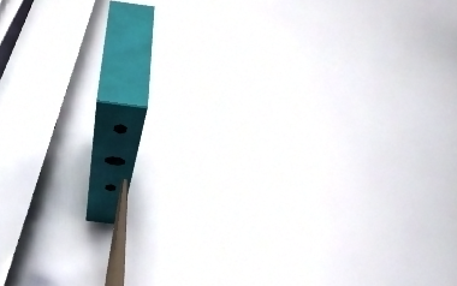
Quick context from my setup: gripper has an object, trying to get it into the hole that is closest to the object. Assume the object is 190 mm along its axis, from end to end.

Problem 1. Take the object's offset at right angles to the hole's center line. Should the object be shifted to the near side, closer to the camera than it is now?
Yes

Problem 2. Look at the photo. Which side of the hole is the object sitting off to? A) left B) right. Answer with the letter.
B

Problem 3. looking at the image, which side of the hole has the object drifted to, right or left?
right
